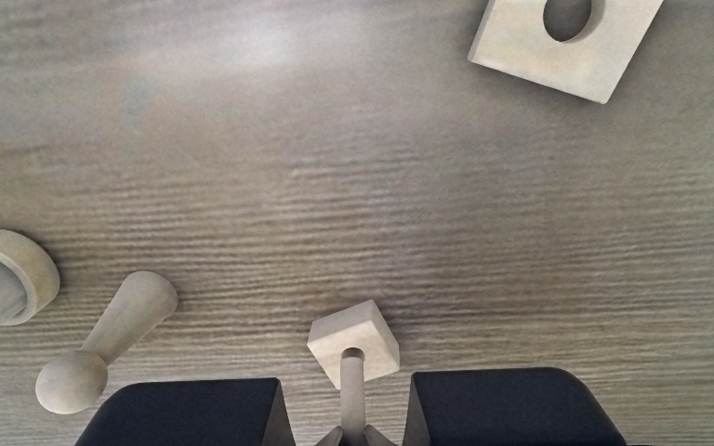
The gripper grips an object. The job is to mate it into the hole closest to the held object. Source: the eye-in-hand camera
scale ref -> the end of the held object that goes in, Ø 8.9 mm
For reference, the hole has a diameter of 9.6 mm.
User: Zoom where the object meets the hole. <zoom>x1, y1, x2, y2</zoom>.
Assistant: <zoom>260, 266, 440, 446</zoom>
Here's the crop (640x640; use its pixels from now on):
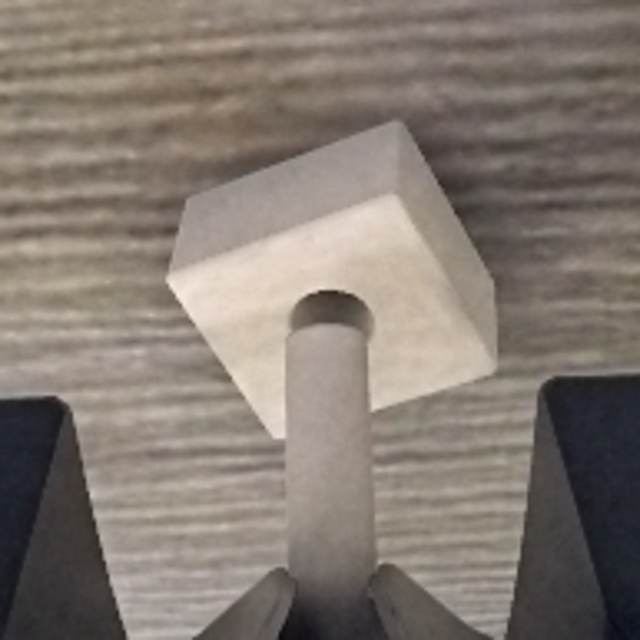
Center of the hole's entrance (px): (332,325)
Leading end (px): (326,336)
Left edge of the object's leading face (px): (284,336)
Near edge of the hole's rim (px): (335,293)
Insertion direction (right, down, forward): [0.06, -0.42, 0.90]
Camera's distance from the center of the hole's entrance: 18.1 cm
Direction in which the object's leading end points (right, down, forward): [-0.03, -0.79, 0.62]
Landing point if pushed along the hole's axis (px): (333,263)
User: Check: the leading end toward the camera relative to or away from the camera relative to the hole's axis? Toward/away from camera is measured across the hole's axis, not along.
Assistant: Toward
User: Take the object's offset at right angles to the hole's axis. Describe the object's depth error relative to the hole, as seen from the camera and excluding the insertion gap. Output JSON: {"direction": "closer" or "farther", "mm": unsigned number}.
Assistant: {"direction": "closer", "mm": 9.3}
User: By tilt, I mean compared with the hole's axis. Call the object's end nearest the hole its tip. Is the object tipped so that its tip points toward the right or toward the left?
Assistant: Its tip points toward the left.
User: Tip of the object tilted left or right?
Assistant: Left
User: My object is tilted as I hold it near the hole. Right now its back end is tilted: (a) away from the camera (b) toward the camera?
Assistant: a
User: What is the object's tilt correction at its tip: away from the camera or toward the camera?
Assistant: The tip needs 26° away from the camera.
